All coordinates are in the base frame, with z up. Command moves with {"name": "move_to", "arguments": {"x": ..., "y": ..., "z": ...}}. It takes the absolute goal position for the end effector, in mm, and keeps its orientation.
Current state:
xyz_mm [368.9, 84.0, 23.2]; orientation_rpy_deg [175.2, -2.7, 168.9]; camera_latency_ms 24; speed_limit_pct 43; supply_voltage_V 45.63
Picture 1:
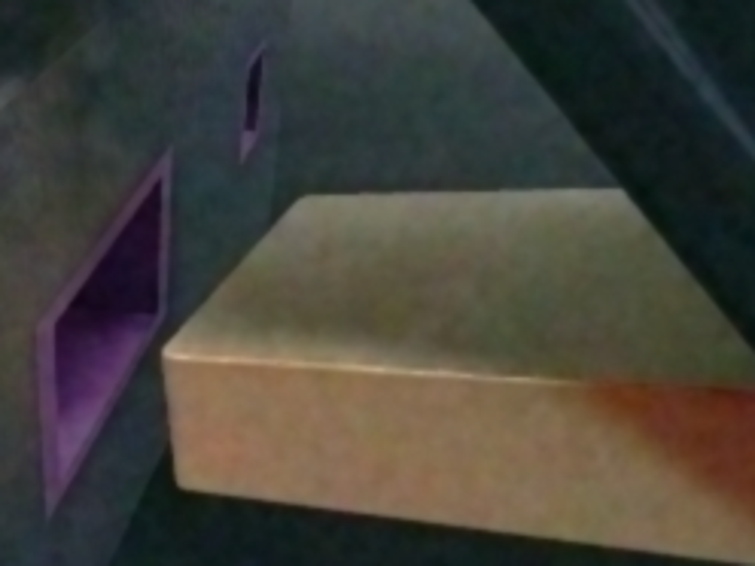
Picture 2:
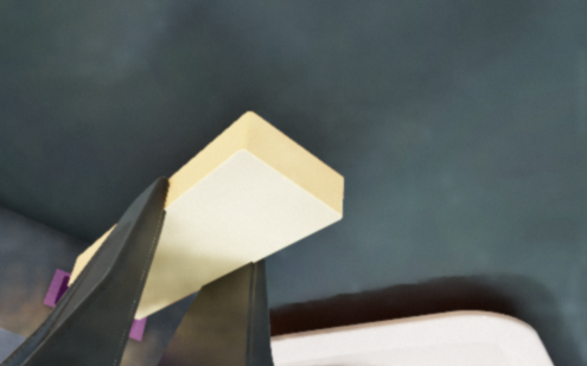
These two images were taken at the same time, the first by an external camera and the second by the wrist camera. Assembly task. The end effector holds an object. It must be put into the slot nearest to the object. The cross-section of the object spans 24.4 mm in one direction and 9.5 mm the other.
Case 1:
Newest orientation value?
[175.2, -2.7, 168.9]

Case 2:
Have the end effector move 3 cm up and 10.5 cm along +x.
{"name": "move_to", "arguments": {"x": 473.9, "y": 84.0, "z": 53.2}}
